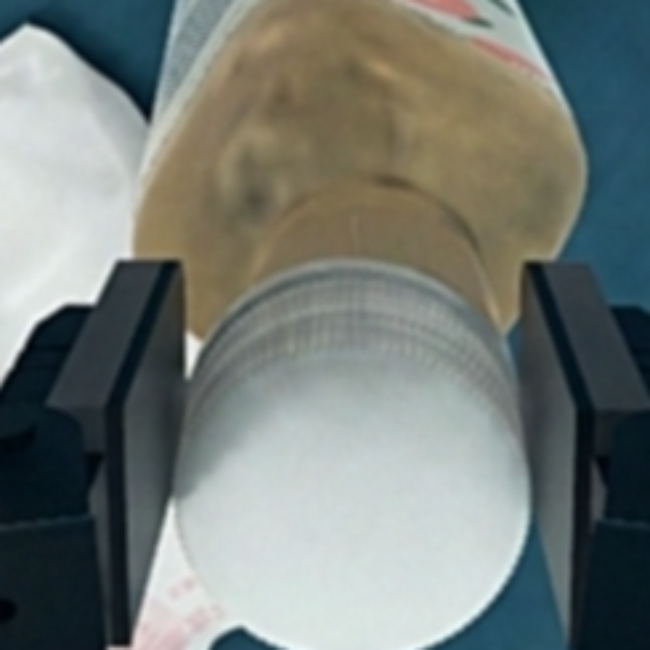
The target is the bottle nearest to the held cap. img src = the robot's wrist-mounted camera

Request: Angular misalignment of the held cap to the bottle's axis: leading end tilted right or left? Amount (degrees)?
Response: 2.6° right
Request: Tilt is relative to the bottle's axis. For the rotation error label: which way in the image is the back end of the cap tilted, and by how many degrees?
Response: Left, 2.6°
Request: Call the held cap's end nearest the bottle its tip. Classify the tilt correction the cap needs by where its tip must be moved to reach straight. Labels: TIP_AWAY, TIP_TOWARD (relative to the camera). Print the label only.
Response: TIP_TOWARD
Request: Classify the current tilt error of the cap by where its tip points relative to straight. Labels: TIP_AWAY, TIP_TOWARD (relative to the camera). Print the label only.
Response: TIP_AWAY
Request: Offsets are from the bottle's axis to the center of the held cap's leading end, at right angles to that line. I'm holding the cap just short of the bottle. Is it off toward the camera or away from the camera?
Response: It's off toward the camera.
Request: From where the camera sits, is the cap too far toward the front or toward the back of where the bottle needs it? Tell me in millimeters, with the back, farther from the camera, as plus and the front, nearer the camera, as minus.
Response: -2.7 mm
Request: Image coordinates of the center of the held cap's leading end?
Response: [352, 414]
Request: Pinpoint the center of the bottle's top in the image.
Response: [378, 383]
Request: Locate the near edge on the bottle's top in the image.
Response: [366, 265]
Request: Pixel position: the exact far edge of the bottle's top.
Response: [389, 496]
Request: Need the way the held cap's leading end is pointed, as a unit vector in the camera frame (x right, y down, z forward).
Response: [0.01, -0.20, 0.98]
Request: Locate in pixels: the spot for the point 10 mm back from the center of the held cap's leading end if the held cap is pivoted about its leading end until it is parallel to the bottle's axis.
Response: [357, 470]
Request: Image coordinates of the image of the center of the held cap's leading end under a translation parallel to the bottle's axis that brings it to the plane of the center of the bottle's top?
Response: [348, 367]
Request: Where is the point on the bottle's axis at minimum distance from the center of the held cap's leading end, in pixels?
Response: [384, 431]
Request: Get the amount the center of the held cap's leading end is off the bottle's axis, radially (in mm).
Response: 4.3
